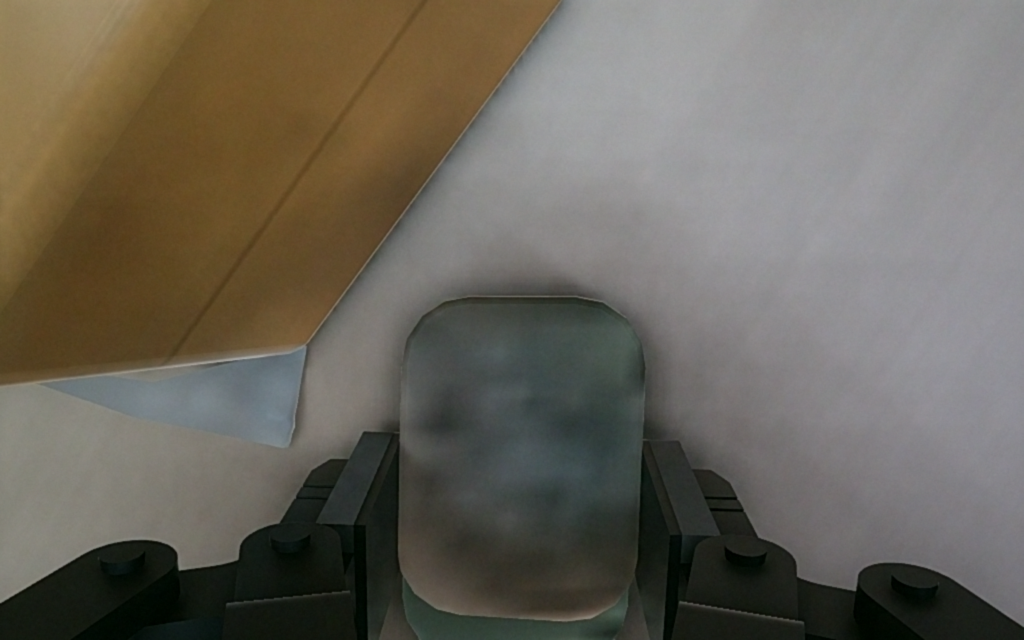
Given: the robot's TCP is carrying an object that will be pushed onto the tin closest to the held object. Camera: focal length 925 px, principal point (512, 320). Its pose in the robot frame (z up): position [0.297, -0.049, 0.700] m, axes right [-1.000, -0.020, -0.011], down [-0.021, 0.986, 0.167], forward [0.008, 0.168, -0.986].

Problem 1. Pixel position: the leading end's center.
(519, 456)
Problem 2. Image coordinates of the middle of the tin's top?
(516, 520)
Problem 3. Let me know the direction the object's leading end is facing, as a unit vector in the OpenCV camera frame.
[0.02, -0.11, 0.99]
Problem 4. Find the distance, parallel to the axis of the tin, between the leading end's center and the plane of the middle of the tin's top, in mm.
4.1 mm
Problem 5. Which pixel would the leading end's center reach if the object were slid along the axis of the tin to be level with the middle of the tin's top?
(519, 448)
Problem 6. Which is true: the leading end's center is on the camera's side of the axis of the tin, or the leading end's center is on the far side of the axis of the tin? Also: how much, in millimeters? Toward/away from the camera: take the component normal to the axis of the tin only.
Camera's side, 12.8 mm
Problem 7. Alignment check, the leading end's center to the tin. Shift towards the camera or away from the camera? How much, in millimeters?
Away, 12.8 mm
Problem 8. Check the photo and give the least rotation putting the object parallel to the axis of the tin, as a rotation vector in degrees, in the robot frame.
[-3, -1, 0]
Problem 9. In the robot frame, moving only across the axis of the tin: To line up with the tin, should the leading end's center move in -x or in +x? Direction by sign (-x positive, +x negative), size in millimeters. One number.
-0.2
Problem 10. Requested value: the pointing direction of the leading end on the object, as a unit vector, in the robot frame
[-0.01, 0.06, -1.00]
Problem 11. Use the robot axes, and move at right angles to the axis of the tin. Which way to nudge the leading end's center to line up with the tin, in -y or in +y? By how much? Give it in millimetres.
+y, 12.8 mm
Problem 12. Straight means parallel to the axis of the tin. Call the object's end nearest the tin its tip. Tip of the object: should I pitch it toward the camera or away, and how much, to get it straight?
Toward, 3°
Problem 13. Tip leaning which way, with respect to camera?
Away from the camera.
